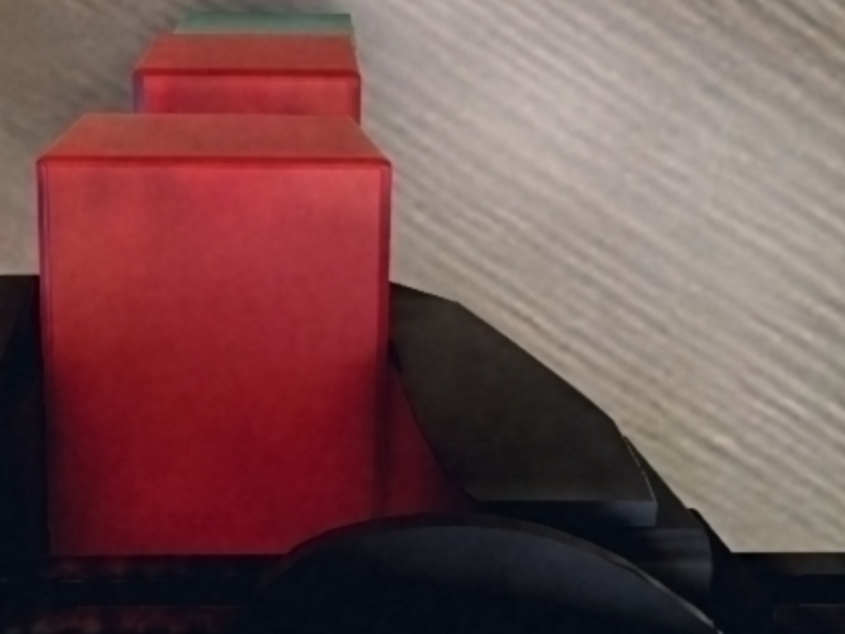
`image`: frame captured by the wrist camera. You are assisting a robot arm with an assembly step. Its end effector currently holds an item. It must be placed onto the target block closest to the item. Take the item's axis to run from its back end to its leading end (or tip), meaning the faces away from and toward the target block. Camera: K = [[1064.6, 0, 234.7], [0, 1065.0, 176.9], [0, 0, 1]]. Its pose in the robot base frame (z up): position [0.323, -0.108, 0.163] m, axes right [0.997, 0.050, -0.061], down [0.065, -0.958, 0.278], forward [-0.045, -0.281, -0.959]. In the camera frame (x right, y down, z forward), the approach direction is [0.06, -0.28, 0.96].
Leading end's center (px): x=218, y=372
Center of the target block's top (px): x=246, y=282
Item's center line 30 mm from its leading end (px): x=215, y=496
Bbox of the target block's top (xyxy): [128, 71, 362, 474]
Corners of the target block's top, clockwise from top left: x=128, y=71, x=362, y=72, x=352, y=474, x=143, y=468
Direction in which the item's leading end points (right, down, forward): [-0.01, -0.18, 0.98]
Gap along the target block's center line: 28 mm
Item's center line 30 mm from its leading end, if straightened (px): x=191, y=527
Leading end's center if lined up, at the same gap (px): x=233, y=372
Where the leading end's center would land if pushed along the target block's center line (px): x=233, y=282
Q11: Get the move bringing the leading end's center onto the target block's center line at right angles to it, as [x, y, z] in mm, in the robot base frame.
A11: [1.8, 0.1, 0.0]
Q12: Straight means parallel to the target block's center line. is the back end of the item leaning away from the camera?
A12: no
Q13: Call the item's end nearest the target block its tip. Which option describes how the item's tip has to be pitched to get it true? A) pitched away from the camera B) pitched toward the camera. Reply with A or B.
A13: B
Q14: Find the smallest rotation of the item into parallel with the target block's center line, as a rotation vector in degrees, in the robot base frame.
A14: [6, -4, 0]
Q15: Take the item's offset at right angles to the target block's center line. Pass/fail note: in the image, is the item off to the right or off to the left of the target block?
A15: Off to the left
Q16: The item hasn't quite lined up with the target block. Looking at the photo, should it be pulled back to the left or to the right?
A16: It should be pulled back to the right.
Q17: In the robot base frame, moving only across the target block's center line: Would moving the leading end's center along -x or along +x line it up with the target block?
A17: +x
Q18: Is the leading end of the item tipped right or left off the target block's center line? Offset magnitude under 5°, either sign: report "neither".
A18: neither
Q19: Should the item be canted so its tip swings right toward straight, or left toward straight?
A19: Right
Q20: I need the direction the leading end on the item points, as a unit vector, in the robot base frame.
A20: [-0.06, -0.11, -0.99]
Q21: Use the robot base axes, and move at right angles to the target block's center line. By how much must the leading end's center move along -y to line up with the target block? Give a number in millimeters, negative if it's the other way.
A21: 0
